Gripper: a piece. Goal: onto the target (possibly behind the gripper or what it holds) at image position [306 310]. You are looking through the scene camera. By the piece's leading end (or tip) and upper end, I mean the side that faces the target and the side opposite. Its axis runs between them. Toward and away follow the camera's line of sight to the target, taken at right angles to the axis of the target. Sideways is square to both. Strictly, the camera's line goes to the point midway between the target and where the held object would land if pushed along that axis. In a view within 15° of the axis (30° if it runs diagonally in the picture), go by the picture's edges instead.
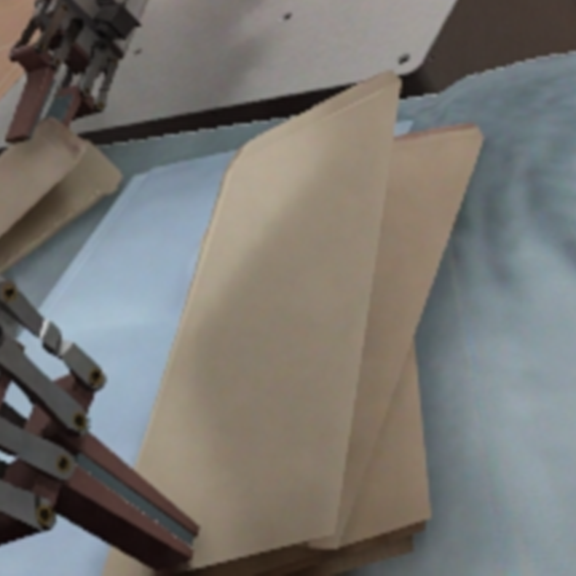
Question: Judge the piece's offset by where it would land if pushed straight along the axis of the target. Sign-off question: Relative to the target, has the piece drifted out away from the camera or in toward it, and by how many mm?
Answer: In toward the camera, 15 mm
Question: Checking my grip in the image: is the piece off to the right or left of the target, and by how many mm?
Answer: Left, 10 mm
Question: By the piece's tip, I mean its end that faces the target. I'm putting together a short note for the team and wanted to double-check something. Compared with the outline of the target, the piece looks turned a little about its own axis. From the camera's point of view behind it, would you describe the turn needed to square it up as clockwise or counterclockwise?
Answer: Clockwise
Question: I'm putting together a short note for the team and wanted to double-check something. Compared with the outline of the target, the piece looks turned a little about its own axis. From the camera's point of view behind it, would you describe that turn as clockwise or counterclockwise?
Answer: Counterclockwise
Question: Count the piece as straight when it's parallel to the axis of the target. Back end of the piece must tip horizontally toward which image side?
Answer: Right
